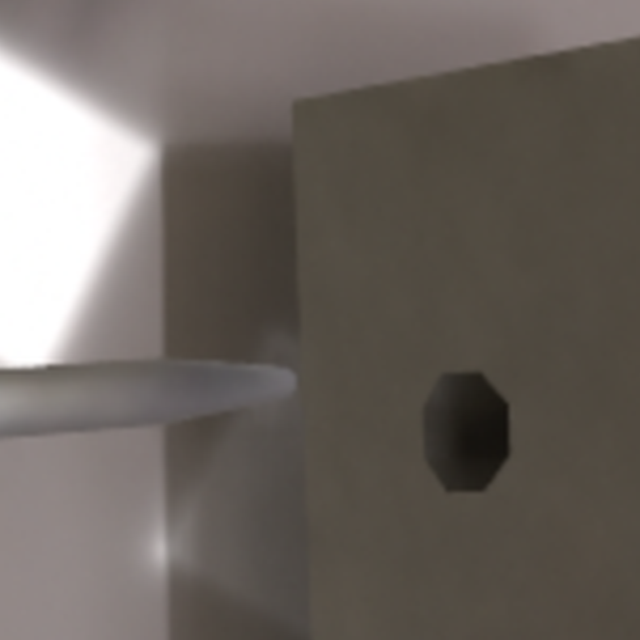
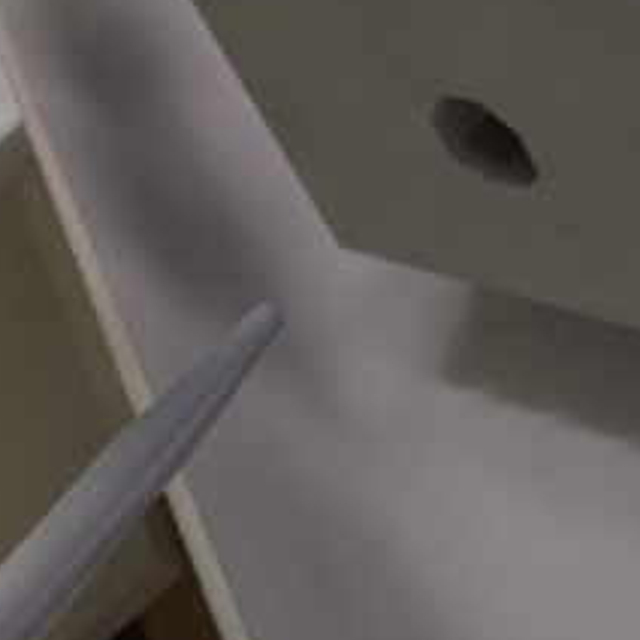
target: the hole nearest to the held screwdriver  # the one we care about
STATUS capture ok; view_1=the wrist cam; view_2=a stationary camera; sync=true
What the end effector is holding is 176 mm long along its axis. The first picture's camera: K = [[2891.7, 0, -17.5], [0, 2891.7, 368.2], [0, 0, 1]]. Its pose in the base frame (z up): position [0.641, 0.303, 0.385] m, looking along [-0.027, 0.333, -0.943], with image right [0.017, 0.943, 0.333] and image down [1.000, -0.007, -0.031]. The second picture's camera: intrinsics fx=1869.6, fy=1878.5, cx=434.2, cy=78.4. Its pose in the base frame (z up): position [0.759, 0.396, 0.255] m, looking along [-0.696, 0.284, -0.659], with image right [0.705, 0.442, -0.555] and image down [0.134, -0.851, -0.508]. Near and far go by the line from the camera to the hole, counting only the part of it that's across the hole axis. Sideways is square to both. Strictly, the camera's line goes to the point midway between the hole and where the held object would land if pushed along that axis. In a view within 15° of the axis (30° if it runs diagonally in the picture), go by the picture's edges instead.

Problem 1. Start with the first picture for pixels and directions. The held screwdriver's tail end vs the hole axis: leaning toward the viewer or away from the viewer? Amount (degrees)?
1° toward
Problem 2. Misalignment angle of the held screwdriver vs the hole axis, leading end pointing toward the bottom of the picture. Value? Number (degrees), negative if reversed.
-3
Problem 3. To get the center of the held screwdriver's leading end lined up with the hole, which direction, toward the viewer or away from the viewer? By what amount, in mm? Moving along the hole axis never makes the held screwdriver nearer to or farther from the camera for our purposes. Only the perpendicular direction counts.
1.4 mm away
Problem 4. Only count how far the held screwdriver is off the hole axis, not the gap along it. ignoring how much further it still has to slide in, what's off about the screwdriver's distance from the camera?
it's too close
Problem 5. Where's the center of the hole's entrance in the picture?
[463, 432]
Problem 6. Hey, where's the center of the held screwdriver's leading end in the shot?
[288, 381]
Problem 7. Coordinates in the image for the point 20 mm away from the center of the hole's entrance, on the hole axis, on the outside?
[317, 434]
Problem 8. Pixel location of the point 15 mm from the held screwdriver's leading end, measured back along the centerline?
[169, 391]
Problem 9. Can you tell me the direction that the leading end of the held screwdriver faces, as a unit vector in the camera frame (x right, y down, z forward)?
[0.77, -0.05, 0.63]
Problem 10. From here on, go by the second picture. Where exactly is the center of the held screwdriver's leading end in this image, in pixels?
[274, 312]
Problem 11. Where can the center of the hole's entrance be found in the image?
[483, 146]
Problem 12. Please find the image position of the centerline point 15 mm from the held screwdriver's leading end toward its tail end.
[167, 436]
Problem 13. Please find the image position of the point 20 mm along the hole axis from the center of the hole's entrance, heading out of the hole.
[352, 295]
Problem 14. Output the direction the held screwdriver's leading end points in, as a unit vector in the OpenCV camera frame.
[0.56, -0.64, 0.53]
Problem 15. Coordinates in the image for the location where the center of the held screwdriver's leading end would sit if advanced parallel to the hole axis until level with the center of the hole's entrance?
[441, 127]
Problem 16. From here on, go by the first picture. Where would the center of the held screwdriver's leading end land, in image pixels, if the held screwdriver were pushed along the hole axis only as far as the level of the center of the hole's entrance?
[472, 381]
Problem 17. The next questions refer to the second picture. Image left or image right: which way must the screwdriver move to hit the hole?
Image right
